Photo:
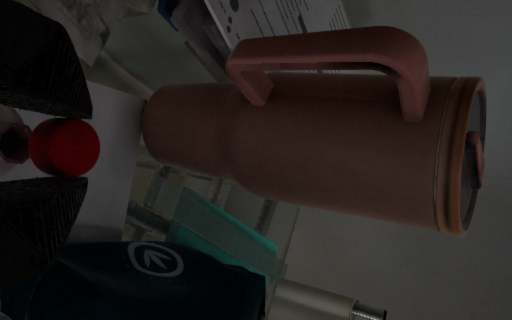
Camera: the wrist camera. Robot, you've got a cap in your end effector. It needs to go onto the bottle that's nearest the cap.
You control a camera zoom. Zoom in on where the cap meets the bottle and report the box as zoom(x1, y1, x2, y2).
zoom(0, 90, 120, 210)
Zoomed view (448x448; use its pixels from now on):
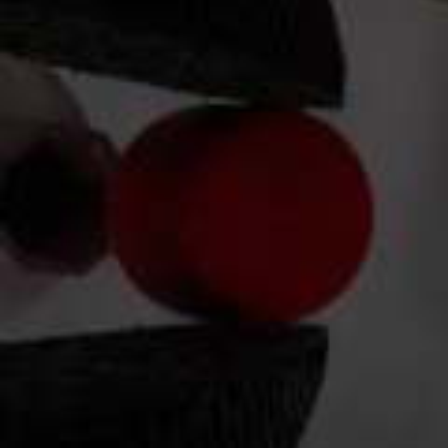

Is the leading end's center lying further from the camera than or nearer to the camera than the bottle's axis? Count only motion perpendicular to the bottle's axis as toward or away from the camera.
further

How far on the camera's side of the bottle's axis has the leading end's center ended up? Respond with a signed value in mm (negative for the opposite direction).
-2

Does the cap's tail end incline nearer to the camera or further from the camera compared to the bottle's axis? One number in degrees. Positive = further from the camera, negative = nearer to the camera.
-2

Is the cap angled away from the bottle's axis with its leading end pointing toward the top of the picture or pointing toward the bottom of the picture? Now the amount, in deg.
down, 4°

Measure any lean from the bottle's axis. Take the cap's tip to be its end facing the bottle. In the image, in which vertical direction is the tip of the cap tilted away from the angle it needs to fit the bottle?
Down

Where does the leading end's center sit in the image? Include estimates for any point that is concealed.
[205, 212]

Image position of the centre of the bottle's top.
[64, 200]

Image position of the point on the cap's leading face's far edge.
[299, 226]

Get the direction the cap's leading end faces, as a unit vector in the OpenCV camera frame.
[-0.82, -0.04, 0.57]

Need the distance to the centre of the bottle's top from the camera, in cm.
22.7 cm

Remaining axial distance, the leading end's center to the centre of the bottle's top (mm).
25 mm

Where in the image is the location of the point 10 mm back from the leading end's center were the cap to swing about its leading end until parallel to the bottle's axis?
[259, 220]

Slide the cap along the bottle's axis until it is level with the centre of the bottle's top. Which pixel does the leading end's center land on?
[85, 194]

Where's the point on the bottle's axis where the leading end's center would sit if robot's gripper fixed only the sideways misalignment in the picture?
[184, 218]
